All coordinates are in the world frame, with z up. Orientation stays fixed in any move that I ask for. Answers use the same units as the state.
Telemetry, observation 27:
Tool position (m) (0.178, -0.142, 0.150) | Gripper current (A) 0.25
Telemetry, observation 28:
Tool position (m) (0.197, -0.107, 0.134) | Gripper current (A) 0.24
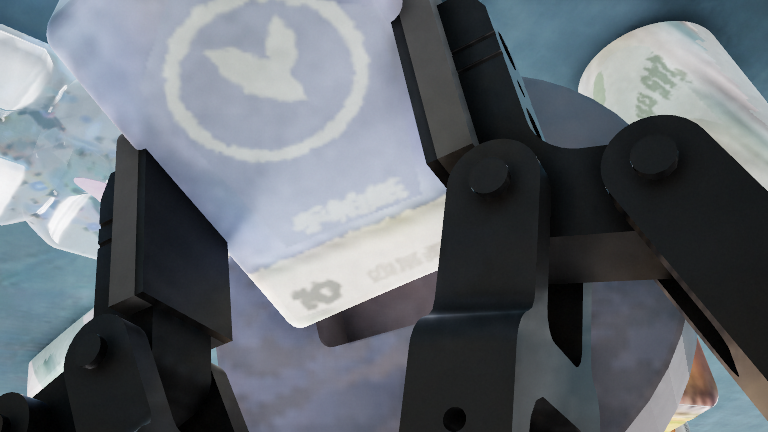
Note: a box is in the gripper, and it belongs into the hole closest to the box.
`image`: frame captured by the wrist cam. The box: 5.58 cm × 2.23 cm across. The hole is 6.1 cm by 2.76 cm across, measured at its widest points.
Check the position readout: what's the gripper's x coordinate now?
0.197 m
